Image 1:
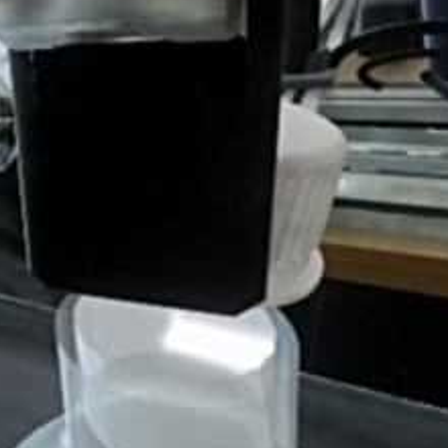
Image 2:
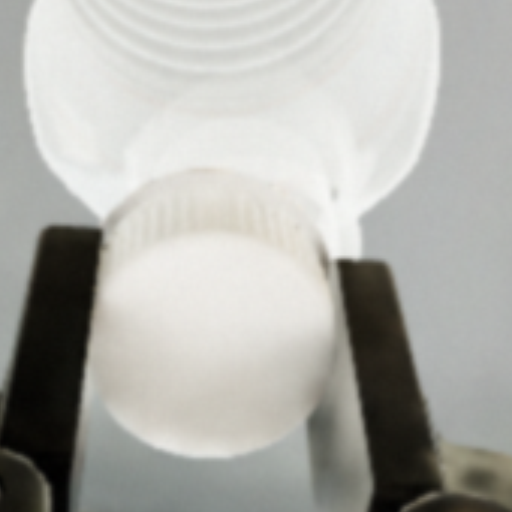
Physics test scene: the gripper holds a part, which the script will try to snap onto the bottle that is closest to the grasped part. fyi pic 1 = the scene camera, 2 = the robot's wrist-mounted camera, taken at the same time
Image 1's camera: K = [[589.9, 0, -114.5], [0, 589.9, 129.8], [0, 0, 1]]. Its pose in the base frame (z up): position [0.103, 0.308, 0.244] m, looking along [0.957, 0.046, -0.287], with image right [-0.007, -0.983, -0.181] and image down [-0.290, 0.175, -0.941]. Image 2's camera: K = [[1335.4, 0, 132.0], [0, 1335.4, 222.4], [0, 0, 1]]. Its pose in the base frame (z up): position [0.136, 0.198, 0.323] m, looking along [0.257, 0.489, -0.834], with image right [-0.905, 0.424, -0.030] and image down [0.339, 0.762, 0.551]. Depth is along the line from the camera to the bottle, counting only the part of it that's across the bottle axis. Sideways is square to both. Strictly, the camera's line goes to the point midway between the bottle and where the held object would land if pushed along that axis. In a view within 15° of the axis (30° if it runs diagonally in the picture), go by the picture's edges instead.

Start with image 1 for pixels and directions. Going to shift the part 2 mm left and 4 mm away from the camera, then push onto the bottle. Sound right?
No. That move goes the wrong way. Swing the part's rear end 11 deg left, pivoting on its leading end. Move the part 2 mm left and 4 mm towards the camera. Then slide it straight on.
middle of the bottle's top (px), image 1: [167, 317]
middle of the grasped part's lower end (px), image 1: [184, 239]
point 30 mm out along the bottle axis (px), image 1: [155, 79]
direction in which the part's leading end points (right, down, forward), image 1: [0.00, 0.93, 0.38]
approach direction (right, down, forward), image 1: [0.18, 0.94, 0.29]
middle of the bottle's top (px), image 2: [243, 256]
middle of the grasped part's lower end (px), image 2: [206, 283]
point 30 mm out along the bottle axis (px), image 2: [255, 433]
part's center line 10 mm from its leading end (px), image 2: [209, 323]
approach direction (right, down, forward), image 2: [0.03, -0.55, 0.83]
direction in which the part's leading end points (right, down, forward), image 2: [0.02, -0.38, 0.93]
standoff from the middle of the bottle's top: 8 mm
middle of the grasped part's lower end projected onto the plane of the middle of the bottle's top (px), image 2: [205, 240]
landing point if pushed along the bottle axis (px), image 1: [187, 297]
